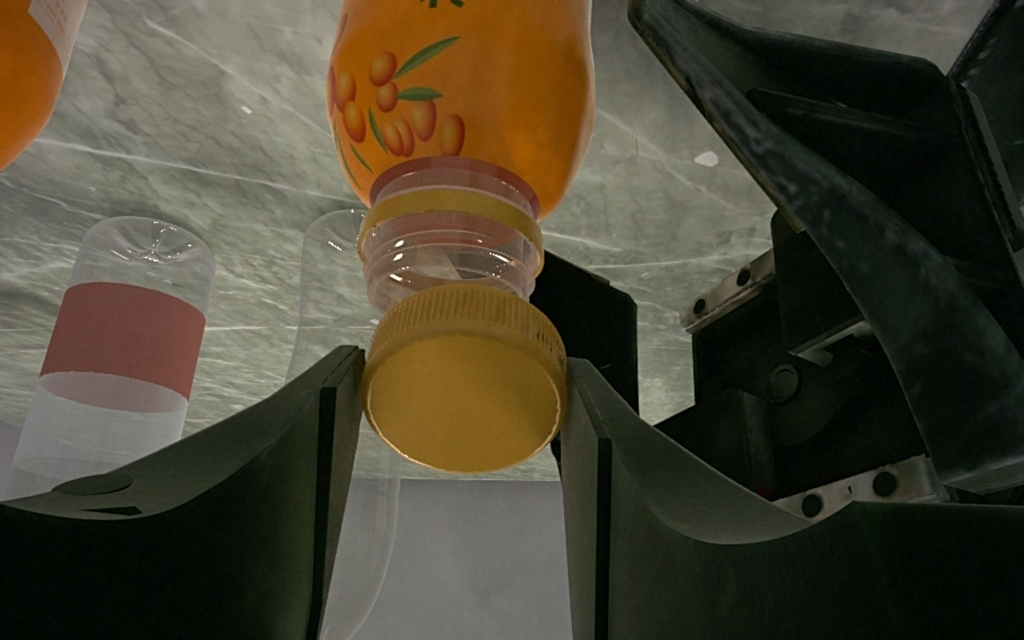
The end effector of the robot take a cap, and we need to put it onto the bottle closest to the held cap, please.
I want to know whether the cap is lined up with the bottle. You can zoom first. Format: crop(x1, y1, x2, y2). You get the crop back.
crop(230, 180, 560, 510)
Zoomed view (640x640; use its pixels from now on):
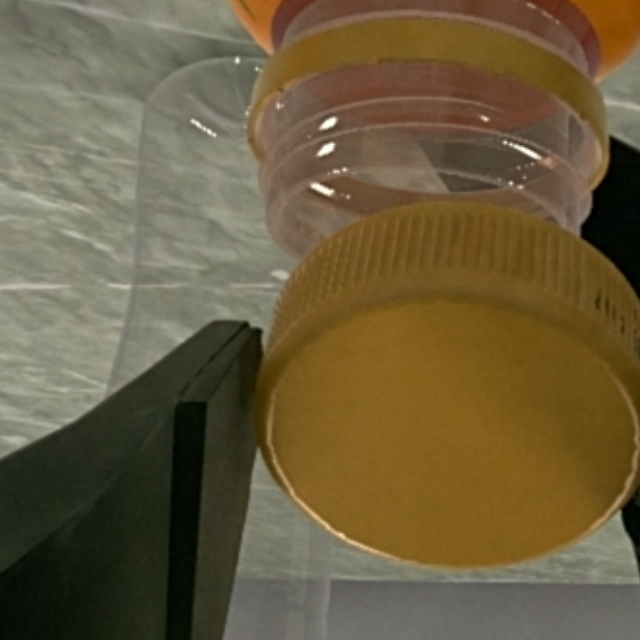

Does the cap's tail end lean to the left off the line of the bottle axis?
yes

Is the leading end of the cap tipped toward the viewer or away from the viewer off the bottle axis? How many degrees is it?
away, 29 degrees

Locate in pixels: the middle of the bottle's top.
(422, 238)

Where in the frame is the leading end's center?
(461, 357)

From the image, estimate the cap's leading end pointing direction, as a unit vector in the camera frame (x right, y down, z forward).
[0.02, -0.61, 0.79]

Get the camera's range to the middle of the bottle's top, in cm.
15.3 cm

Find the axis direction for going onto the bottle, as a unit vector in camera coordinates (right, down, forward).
[0.03, -0.92, 0.40]

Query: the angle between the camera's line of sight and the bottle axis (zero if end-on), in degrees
65 degrees

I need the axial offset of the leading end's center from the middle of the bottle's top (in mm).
13.7 mm

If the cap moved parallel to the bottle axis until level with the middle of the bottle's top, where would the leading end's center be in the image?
(468, 240)

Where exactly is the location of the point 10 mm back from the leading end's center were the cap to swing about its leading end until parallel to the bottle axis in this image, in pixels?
(455, 449)
